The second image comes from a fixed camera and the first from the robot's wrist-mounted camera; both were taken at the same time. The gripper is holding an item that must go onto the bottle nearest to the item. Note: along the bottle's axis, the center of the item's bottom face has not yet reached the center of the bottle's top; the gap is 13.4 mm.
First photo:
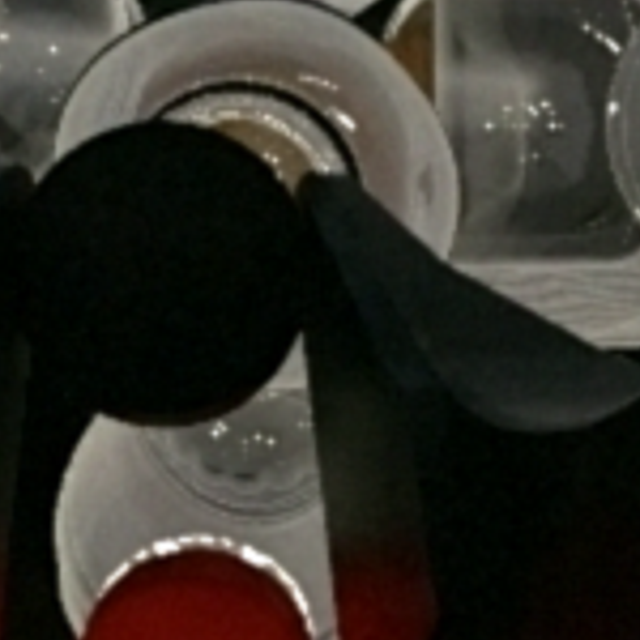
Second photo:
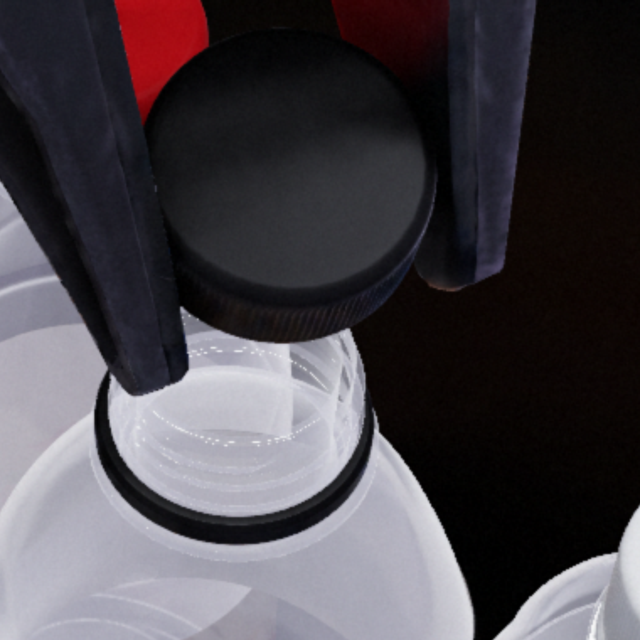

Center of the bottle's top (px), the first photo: [231, 213]
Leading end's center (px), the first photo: [163, 286]
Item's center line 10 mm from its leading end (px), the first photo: [159, 264]
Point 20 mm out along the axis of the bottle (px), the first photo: [219, 225]
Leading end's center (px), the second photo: [276, 205]
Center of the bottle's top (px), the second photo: [239, 352]
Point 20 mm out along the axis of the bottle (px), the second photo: [248, 227]
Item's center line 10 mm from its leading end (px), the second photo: [288, 167]
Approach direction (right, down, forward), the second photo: [-0.01, 0.55, 0.84]
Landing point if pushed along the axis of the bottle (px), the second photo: [269, 288]
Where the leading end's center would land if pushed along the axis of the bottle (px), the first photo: [175, 272]

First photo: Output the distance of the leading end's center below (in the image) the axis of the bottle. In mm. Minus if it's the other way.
6.8

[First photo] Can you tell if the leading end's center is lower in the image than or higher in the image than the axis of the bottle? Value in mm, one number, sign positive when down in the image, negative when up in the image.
6.8

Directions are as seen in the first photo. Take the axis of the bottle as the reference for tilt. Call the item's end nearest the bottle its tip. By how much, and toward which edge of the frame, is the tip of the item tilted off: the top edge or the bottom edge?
19.0° toward the bottom edge

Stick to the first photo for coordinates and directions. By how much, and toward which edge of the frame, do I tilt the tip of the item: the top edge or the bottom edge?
19.0° toward the top edge

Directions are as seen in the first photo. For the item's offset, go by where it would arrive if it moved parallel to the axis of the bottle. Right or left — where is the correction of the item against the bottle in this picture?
Right

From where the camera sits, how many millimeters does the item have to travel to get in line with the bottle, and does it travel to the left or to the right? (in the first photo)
6.4 mm, to the right

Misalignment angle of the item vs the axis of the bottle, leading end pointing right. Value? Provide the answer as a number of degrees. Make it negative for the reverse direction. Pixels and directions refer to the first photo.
-4.2

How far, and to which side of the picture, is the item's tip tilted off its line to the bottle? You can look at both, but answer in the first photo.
4.2° to the left

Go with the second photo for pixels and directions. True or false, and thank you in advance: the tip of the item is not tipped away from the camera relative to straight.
False

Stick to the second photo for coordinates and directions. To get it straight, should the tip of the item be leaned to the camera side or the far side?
Lean it 19.0° to the camera side.
